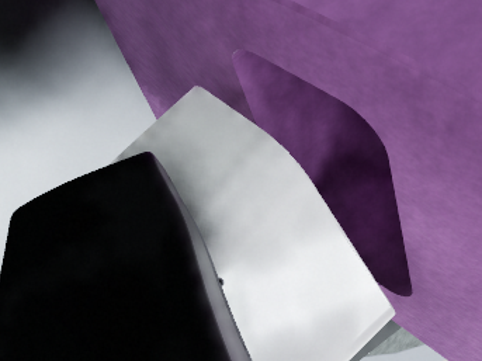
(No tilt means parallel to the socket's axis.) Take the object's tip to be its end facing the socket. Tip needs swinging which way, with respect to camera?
Away from the camera.
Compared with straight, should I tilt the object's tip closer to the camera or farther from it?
Farther from the camera.
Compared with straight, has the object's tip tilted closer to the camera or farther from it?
Closer to the camera.
